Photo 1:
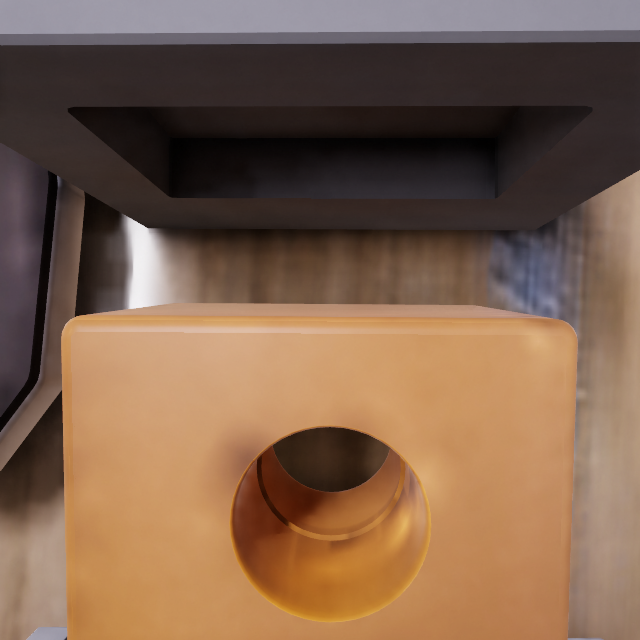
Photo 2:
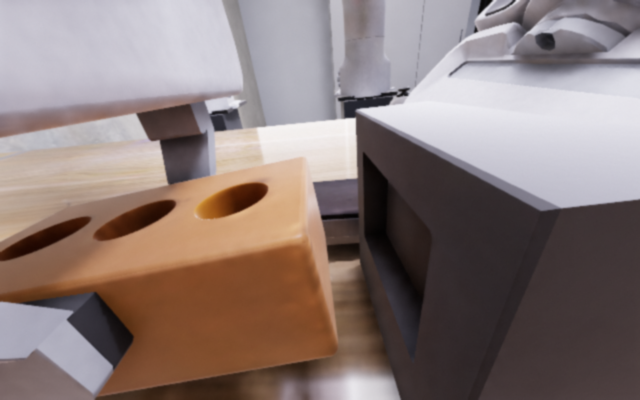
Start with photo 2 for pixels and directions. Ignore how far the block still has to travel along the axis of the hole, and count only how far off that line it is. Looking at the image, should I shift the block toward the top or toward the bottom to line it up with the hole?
Shift it toward the bottom of the image.
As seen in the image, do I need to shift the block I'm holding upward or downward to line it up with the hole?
downward
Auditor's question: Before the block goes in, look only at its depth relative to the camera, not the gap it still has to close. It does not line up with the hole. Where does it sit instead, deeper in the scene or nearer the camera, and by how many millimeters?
Nearer the camera, 1 mm
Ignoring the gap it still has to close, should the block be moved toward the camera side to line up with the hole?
No
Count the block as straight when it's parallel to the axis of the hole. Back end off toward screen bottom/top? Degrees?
Toward screen bottom, 5°
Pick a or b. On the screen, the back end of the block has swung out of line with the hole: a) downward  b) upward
a
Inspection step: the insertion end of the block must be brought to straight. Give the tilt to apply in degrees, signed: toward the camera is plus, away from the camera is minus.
-3°
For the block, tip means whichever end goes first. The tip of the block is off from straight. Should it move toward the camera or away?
away
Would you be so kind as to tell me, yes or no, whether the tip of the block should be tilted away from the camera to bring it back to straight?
Yes
